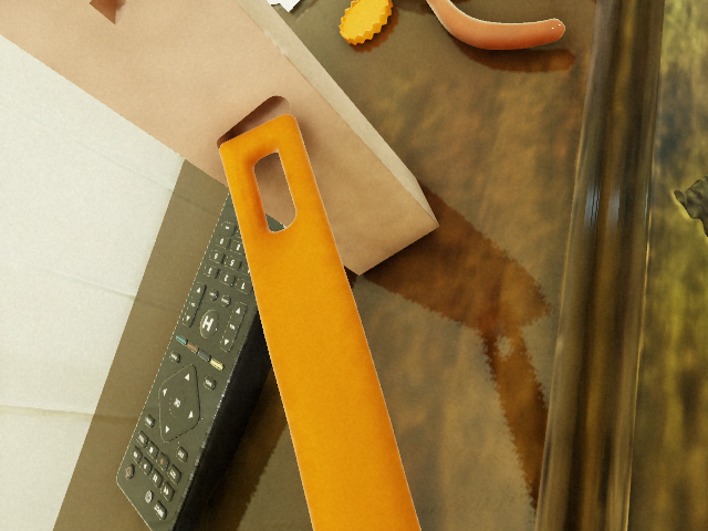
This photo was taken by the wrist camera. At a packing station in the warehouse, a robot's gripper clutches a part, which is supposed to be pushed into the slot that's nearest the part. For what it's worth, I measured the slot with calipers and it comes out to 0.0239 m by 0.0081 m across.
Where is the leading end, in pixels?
[256, 131]
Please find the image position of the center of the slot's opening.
[254, 127]
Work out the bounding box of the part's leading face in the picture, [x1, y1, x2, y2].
[218, 110, 293, 151]
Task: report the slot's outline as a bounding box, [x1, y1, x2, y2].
[217, 96, 291, 155]
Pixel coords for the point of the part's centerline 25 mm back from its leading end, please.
[278, 209]
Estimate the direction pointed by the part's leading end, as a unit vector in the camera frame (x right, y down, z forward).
[-0.30, -0.87, 0.38]
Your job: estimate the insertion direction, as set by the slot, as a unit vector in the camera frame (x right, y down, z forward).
[-0.27, -0.78, 0.56]
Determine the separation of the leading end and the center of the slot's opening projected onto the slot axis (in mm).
2.6
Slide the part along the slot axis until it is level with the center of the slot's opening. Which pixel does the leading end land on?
[254, 125]
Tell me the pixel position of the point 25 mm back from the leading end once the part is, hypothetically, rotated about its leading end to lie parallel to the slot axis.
[272, 197]
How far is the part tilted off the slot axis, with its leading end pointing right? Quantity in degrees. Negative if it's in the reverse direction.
-2
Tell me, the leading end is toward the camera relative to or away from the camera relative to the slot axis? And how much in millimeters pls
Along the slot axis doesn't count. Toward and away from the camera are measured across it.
0.6 mm toward
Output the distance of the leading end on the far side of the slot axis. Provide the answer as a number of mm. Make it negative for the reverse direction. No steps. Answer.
-0.6
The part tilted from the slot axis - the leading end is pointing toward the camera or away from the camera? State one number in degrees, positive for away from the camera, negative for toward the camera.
-11
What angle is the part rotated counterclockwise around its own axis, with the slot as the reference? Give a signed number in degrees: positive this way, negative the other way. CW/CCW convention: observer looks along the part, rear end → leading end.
-12
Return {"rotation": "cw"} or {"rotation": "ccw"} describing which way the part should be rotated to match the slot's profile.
{"rotation": "ccw"}
